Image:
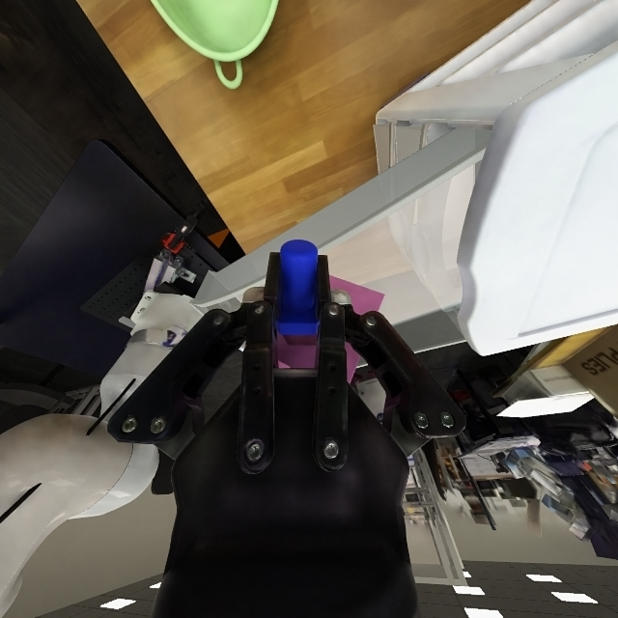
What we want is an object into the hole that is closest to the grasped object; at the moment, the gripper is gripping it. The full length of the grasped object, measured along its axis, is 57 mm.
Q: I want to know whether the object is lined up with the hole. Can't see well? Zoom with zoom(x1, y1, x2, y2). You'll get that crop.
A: zoom(240, 190, 450, 400)
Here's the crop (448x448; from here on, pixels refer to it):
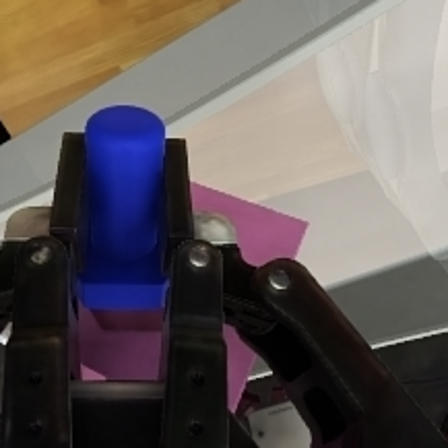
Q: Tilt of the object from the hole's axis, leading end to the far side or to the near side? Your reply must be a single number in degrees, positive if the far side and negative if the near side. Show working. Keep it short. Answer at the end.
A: If it were straight, the object would be seen about 43° from end-on
It's seen about 44° from end-on
Its back end leans 44 - 43 = 1° to the far side, so its leading end points to the near side
So: -1
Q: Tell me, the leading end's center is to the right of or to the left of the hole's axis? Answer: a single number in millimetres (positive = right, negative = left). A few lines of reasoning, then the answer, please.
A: Leading end at (123, 263), hole at (134, 288)
Gap along the axis ≈ 28.1 mm
Pushed straight in, it lands at (122, 308)
Its miss has a component of 11.0 px left
Scale that way ≈ 2.31 px/mm
Offset = 11.0 / 2.31 = 4.8 mm
So: -4.8
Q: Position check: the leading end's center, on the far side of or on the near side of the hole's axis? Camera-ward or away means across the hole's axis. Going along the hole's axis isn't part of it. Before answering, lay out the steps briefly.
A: Leading end at (123, 263), hole at (134, 288)
Gap along the axis ≈ 28.1 mm
Pushed straight in, it lands at (122, 308)
Its miss has a component of 20.0 px to the near side
Scale that way ≈ 1.83 px/mm
Offset = 20.0 / 1.83 = 10.9 mm
So: Near side
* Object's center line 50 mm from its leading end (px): (125, 142)
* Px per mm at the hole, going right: 2.3
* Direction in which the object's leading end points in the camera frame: [-0.05, 0.71, 0.71]
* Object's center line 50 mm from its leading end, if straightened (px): (125, 143)
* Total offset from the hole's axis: 11.9 mm
